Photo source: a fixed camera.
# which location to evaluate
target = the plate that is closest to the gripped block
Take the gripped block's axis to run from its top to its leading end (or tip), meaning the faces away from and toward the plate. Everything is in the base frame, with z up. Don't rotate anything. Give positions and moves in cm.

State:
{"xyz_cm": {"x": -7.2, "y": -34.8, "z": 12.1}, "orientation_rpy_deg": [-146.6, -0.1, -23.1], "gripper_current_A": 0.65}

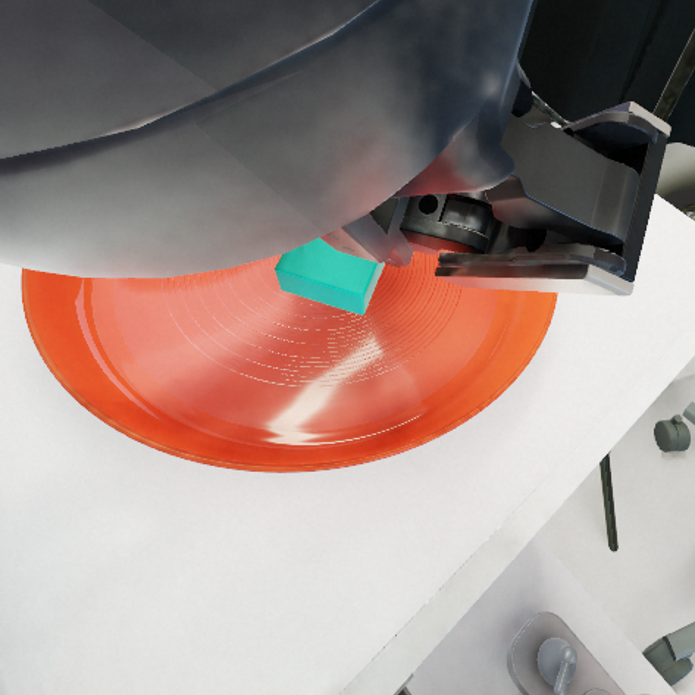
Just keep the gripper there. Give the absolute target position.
{"x": -7.2, "y": -34.8, "z": 12.1}
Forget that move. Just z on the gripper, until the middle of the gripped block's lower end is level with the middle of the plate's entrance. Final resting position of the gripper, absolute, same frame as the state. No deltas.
{"x": -7.2, "y": -34.8, "z": 10.8}
